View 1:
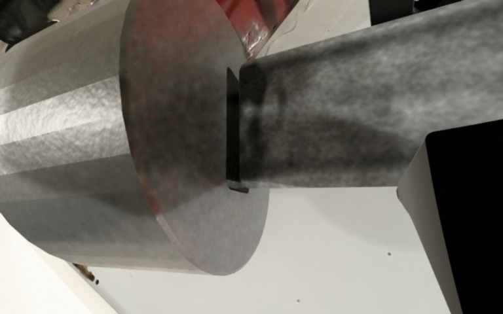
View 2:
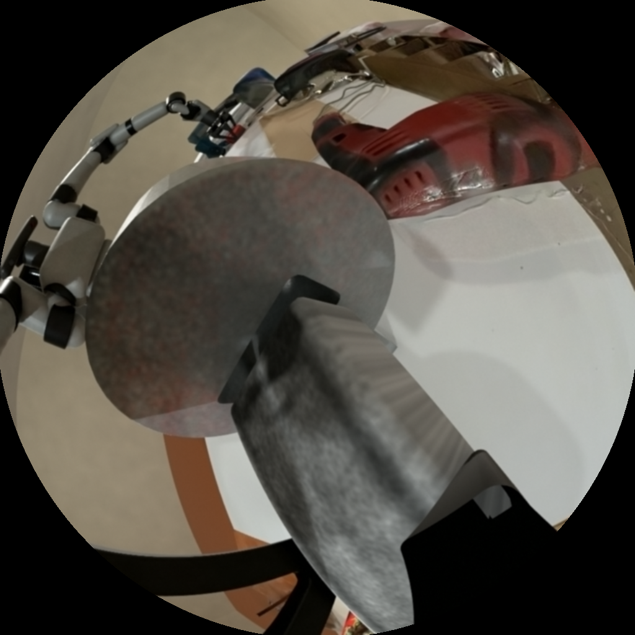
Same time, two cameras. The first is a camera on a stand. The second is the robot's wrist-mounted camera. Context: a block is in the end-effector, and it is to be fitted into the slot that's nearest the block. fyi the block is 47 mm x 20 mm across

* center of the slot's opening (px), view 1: (238, 131)
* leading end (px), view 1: (247, 128)
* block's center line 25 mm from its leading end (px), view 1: (313, 119)
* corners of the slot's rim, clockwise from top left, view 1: (226, 63), (246, 93), (249, 194), (226, 188)
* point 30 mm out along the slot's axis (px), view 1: (315, 117)
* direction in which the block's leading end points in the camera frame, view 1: [-0.92, 0.08, 0.38]
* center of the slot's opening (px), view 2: (275, 353)
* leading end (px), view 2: (280, 363)
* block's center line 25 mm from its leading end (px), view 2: (326, 440)
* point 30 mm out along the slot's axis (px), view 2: (336, 438)
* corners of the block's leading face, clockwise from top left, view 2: (292, 291), (347, 305), (275, 402), (227, 408)
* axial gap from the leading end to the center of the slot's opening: 4.2 mm
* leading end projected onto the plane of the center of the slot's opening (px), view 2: (273, 353)
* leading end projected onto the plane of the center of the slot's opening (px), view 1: (238, 130)

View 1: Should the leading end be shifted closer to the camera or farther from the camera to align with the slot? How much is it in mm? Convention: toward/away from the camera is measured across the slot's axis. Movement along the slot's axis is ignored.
0.5 mm farther

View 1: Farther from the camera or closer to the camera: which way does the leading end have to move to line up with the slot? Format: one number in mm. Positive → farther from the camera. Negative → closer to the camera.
0.5

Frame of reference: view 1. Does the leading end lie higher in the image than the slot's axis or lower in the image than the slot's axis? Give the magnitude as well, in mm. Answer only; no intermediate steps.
0.2 mm higher

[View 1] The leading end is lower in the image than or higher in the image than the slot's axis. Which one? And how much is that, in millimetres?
0.2 mm higher

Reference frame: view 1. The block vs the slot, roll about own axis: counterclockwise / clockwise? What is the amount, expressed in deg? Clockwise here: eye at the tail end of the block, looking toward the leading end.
7 deg counterclockwise

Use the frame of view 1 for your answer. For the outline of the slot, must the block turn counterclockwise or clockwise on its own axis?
clockwise

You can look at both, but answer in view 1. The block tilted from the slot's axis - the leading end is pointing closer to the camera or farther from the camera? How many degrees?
4 deg farther

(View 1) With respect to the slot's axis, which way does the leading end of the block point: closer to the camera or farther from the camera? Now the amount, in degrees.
4 deg farther

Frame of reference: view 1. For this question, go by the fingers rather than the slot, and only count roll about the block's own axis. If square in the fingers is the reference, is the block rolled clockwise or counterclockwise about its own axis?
counterclockwise
